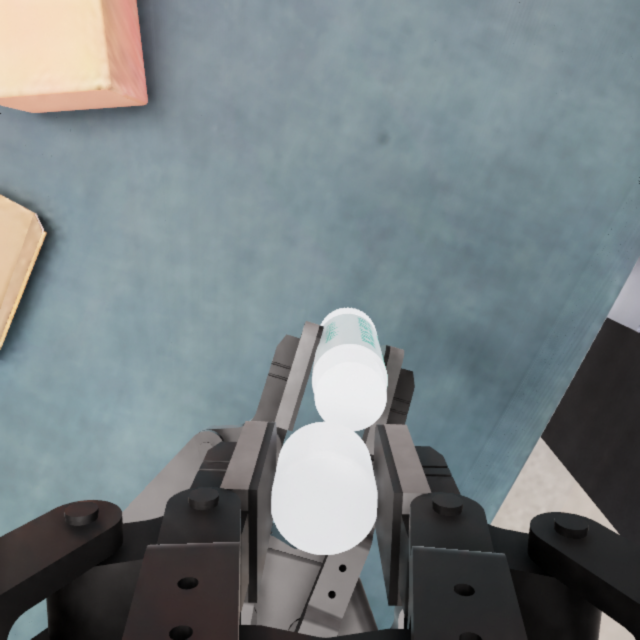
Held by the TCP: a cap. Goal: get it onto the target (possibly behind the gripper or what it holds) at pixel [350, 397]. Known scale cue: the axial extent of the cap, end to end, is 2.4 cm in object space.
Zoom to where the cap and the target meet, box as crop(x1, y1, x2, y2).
crop(170, 330, 440, 600)
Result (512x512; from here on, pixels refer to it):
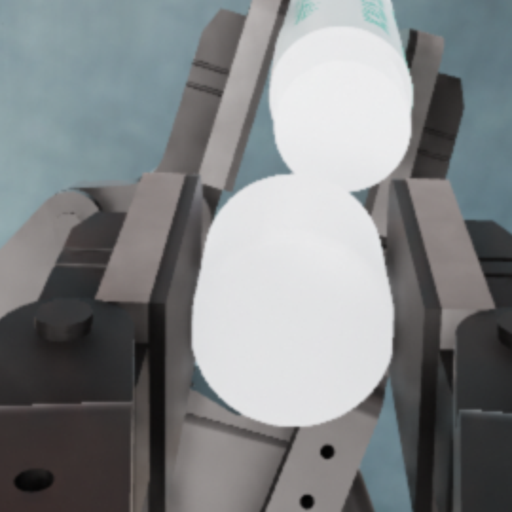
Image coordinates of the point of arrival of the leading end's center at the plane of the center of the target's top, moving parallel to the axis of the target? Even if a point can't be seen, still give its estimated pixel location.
(296, 198)
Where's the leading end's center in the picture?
(293, 260)
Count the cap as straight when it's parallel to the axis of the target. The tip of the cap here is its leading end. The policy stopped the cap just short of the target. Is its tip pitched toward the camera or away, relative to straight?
Its tip is pitched away from the camera.
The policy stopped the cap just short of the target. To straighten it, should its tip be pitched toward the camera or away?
Its tip should be pitched toward the camera.
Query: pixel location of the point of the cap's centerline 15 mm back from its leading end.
(293, 302)
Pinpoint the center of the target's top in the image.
(342, 127)
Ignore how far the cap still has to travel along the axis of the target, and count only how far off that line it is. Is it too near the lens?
No
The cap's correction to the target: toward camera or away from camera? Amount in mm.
Toward camera, 11.0 mm.
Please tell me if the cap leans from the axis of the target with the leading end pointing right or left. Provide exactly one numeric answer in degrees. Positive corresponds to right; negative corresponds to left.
-1
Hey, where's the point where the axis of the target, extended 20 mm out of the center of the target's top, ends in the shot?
(345, 173)
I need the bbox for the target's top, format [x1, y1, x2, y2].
[273, 61, 411, 192]
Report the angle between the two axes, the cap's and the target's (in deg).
4
